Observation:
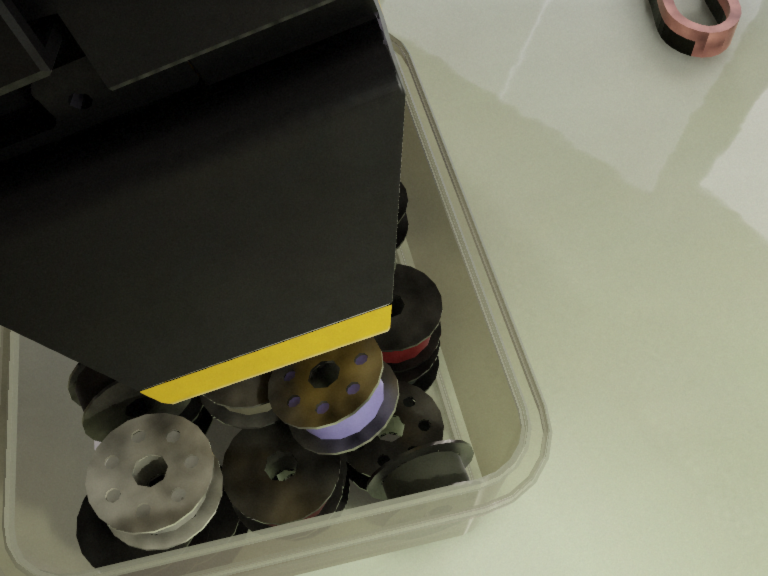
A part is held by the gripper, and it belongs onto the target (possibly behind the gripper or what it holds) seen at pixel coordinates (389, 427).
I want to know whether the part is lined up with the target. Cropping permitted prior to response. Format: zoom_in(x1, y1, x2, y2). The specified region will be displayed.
zoom_in(200, 276, 500, 576)
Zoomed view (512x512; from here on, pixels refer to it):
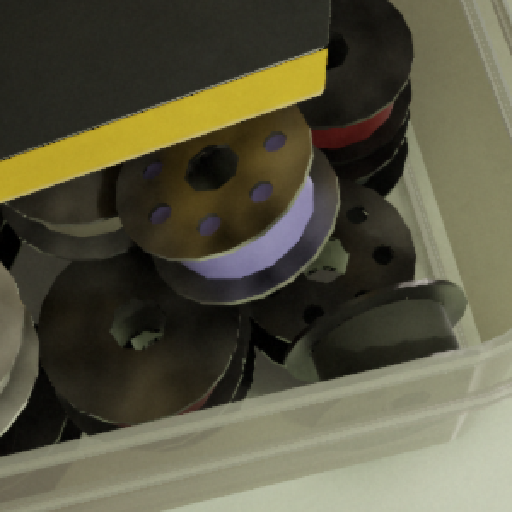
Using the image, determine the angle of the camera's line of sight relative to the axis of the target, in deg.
26°
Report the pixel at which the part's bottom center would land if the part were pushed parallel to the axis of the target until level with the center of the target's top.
(253, 277)
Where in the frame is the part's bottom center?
(244, 216)
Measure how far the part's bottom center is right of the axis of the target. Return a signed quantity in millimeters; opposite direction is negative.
-8.1
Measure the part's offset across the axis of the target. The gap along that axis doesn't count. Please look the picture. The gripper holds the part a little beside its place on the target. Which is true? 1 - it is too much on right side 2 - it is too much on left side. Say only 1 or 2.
2
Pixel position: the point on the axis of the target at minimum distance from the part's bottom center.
(320, 196)
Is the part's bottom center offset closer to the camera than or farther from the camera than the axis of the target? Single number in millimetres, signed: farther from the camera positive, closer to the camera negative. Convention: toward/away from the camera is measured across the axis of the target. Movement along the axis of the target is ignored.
-1.4
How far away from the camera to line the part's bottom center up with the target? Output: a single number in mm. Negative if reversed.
1.4
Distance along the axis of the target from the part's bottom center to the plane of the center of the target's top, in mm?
14.7 mm
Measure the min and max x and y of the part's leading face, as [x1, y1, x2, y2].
[152, 134, 339, 305]
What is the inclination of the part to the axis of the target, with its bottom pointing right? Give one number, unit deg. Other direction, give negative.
17
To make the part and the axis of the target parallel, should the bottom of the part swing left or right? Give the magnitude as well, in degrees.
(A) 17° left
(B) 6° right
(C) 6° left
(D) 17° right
A
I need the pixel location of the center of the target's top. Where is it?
(323, 258)
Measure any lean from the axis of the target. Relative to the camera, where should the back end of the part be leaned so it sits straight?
Toward the camera
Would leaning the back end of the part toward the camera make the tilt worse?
No
